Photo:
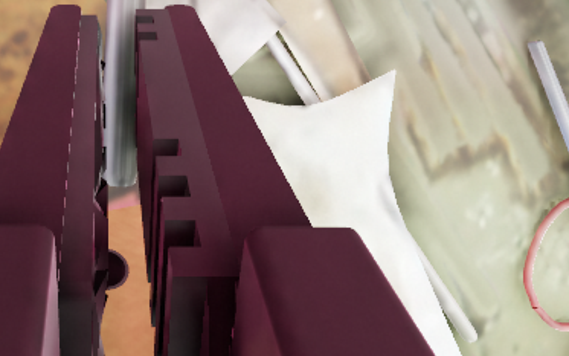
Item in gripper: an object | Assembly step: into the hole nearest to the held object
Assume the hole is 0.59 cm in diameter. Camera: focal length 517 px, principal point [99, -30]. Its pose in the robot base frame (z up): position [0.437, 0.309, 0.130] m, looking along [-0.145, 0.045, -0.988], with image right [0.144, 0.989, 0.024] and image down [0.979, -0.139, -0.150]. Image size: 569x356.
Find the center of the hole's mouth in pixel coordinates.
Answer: [105, 268]

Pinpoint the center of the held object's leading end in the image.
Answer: [117, 181]

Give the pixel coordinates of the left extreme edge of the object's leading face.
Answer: [97, 179]

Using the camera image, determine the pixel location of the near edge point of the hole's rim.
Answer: [103, 286]

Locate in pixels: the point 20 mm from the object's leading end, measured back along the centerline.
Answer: [125, 22]

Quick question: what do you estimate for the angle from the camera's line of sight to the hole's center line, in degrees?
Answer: 42 deg

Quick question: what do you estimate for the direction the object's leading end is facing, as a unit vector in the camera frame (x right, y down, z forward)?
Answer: [-0.05, 0.99, -0.09]

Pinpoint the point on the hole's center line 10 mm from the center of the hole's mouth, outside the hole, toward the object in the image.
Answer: [110, 212]

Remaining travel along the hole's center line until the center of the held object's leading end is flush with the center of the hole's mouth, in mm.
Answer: 18.1 mm

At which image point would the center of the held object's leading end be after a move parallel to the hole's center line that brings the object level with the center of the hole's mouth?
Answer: [106, 288]

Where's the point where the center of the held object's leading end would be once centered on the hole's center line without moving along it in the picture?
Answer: [115, 163]

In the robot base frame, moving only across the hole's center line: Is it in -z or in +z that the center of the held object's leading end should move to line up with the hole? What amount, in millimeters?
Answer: -z, 2.9 mm

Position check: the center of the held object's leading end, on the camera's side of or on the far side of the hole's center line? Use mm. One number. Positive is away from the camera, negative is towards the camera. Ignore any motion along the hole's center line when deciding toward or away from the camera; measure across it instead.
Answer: -3.3

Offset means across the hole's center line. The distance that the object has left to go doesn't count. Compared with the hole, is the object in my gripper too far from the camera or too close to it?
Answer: It's too close to the camera.

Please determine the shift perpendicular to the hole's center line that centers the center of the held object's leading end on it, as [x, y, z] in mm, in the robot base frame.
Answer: [-1.5, 0.1, -2.9]

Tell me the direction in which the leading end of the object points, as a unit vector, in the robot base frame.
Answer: [0.98, -0.20, -0.06]

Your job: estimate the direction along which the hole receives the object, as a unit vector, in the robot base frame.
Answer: [0.87, -0.19, -0.46]

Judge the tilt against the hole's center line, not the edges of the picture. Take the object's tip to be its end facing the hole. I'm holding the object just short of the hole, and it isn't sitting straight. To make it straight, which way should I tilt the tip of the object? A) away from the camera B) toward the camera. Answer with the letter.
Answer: A

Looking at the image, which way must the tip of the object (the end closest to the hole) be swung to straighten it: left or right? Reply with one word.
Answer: left
